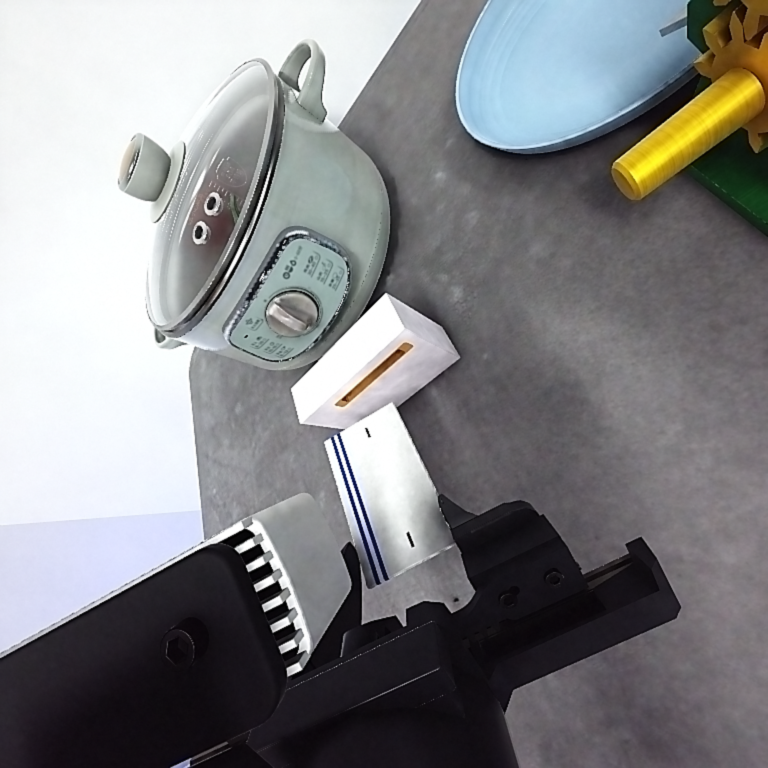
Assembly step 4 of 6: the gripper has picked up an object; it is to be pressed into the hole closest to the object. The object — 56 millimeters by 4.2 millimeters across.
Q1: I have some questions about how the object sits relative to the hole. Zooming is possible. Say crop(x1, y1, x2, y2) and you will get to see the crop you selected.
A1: crop(180, 280, 490, 590)
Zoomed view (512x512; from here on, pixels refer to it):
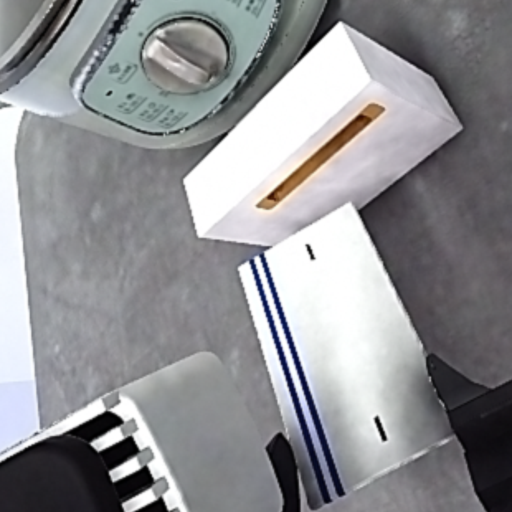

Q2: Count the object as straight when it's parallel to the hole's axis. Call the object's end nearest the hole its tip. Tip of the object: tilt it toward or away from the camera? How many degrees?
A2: Toward, 7.2°

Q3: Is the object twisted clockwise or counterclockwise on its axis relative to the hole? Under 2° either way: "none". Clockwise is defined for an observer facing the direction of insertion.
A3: clockwise

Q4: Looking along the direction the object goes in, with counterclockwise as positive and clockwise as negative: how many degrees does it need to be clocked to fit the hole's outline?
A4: 21.5°

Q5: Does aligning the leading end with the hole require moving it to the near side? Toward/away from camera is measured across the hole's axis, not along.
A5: yes

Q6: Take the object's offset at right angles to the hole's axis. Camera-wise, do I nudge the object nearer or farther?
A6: nearer

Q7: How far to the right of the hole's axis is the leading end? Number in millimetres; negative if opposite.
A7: -19.9

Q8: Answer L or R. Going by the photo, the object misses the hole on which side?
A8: L

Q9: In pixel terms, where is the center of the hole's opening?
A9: (316, 160)

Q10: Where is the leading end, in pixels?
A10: (295, 235)

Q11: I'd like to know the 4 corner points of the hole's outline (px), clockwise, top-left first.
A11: (264, 198), (360, 113), (373, 119), (278, 201)

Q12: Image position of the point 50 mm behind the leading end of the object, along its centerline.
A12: (336, 342)

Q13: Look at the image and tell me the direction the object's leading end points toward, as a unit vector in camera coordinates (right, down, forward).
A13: [-0.35, -0.72, 0.61]

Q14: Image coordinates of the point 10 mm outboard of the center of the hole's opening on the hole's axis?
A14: (324, 179)

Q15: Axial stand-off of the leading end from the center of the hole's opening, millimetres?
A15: 22.8 mm
